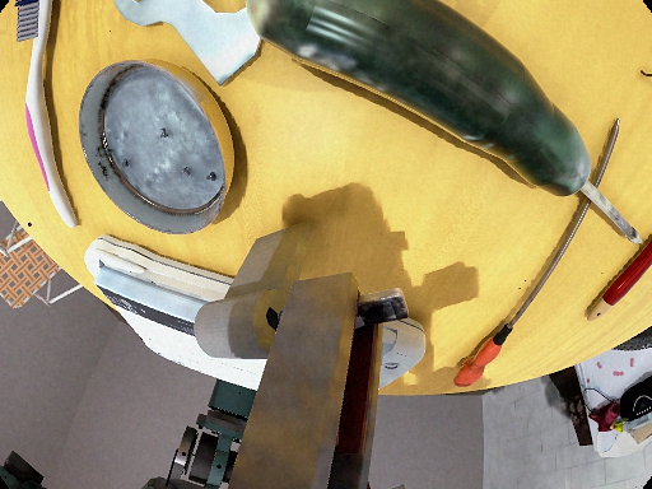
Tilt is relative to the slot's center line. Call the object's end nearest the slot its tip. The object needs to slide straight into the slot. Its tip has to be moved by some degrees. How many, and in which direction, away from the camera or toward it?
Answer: 5 degrees, away from the camera.

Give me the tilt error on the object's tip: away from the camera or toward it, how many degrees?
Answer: Toward the camera, 5°

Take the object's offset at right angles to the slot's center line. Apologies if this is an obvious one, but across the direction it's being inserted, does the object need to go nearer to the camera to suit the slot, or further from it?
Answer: further

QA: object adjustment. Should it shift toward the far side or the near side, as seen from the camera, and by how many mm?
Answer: Far side, 4.3 mm

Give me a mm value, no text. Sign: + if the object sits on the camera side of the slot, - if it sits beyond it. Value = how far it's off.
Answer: 4.3
